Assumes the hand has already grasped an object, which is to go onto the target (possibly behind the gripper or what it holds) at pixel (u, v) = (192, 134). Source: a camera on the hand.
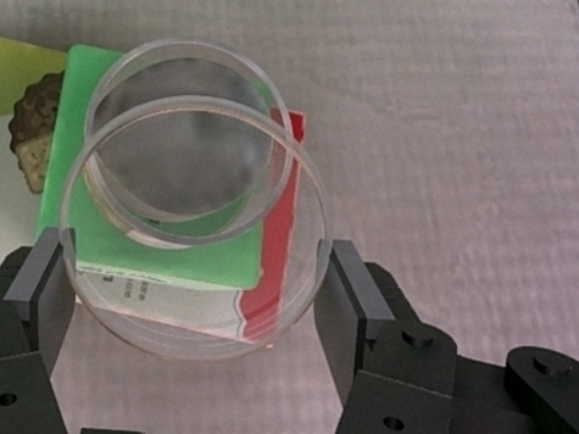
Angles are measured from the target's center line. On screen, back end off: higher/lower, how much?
Higher, 16.6°

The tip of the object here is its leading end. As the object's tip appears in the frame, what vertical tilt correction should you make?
Tip tilted up

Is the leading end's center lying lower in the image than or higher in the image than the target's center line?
Lower

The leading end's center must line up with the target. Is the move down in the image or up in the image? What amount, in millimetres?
Up, 25 mm
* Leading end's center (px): [193, 220]
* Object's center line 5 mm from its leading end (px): [194, 211]
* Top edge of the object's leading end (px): [189, 106]
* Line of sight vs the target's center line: 18.4 degrees
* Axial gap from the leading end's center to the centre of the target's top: 18 mm
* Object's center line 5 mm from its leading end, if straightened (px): [198, 217]
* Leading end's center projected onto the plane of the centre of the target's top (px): [178, 227]
